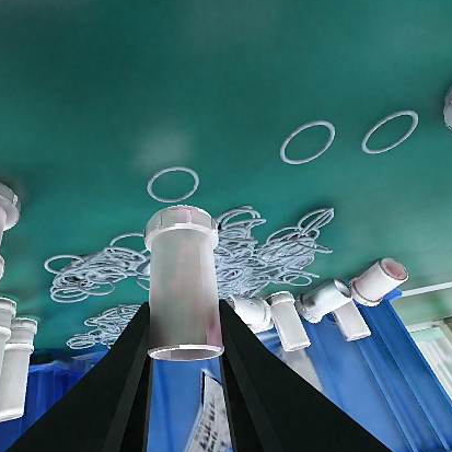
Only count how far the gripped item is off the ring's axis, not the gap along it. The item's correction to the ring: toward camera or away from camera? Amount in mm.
Toward camera, 1.7 mm.
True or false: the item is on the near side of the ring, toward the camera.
False
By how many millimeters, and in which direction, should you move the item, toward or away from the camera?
1.7 mm toward the camera
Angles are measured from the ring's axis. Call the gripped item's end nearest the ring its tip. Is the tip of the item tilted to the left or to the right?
The tip is tilted to the right.
